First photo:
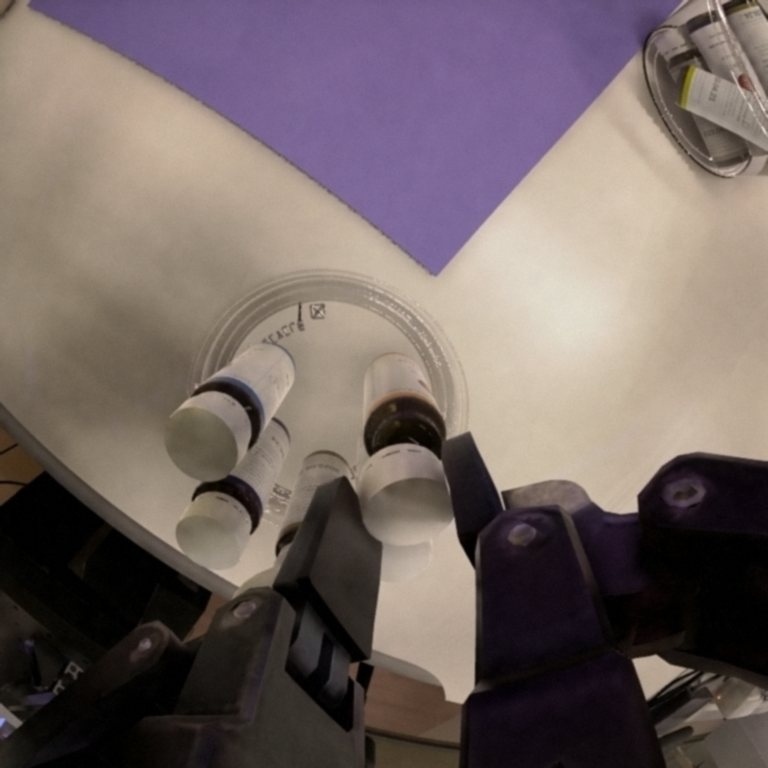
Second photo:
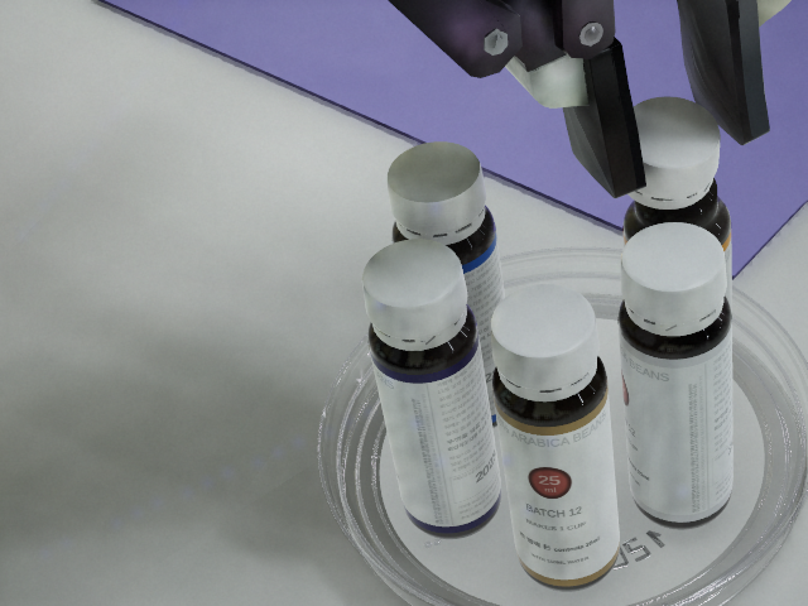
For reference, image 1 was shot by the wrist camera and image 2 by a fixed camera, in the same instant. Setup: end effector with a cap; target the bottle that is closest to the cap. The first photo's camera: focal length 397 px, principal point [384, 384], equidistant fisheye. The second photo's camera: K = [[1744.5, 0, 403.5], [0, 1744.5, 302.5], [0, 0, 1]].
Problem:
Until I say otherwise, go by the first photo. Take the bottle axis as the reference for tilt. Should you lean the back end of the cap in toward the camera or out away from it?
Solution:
toward
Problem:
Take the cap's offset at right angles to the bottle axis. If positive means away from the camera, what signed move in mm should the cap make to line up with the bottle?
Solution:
-2.8 mm
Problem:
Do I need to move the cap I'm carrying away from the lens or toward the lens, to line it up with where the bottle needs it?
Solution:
I need to move it toward the lens.
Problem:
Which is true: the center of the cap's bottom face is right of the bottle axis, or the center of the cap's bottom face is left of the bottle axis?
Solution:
Left
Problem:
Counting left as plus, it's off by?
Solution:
3.0 mm
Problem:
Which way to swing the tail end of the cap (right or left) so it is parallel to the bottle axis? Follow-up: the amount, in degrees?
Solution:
Left, 3.7°
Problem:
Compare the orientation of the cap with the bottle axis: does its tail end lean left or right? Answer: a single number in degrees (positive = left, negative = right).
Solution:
-3.7
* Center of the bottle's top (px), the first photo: [408, 452]
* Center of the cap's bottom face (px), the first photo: [401, 477]
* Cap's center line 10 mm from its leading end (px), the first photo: [408, 504]
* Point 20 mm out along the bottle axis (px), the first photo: [416, 493]
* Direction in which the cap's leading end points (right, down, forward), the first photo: [-0.13, -0.42, 0.90]
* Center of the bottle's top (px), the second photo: [675, 189]
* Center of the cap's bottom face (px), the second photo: [665, 174]
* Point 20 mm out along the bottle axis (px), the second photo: [673, 118]
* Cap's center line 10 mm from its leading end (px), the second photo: [668, 142]
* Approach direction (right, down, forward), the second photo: [0.13, 0.71, 0.69]
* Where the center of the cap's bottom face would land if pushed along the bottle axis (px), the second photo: [666, 200]
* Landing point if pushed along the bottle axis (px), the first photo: [398, 463]
